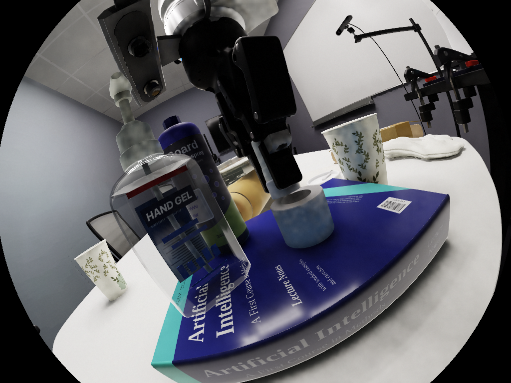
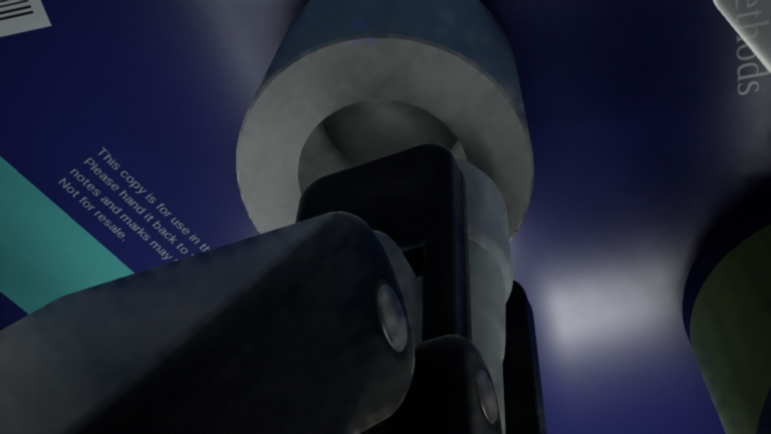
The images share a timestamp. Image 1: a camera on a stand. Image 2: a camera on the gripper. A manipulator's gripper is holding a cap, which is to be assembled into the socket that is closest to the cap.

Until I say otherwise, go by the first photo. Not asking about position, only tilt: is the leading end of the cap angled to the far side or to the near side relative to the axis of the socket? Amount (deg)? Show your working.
If it were straight, the cap would be seen about 75° from end-on
It's seen about 85° from end-on
Its tail end leans 85 - 75 = 10° to the far side, so its leading end points to the near side
So: near side, 10°

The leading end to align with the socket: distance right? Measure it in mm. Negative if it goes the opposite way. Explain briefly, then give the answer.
Leading end at (286,193), socket at (295,196)
Gap along the axis ≈ 4.4 mm
Pushed straight in, it lands at (288,198)
Its miss has a component of 7.6 px left
Scale that way ≈ 1.22 px/mm
Offset = 7.6 / 1.22 = 6.2 mm
So: 6.2

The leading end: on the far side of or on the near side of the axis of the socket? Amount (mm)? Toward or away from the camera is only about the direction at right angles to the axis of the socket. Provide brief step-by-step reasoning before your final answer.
The first photo: leading end at (286,193), socket at (295,196)
The second photo: leading end at (422,217), socket at (383,179)
Let g be the gap along the axis, d the offset away from the first photo's camera, and s the offset to the right in the first photo
s ≈ -6.3 mm
In the first photo it looks 5.2 mm out along the axis: 0.96 g + 0.29 d + 0.01 s = 5.2
In the second photo it looks 4.8 mm out along the axis: 0.48 g + 0.88 d + 0.06 s = 4.8
Solving: g = 4.4 mm, d = 3.5 mm
So: far side, 3.5 mm

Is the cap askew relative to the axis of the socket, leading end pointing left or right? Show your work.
Leading end at (286,193)
10 mm back along its center line: (281,182)
If it were straight, that would be at (281,182)
The difference has a component of 0.3 px left
At about 1.22 px/mm, that's 0.3 / 1.22 = 0.2 mm
Its tail end leans asin(0.2 / 10) = 1° that way, so its leading end points right
So: right
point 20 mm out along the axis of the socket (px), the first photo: (286,173)
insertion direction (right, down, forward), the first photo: [0.41, 0.90, 0.18]
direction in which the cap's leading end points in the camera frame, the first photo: [0.41, 0.91, 0.01]
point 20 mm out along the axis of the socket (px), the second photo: (373,250)
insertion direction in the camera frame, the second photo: [0.06, -0.51, 0.86]
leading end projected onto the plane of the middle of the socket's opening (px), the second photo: (422,202)
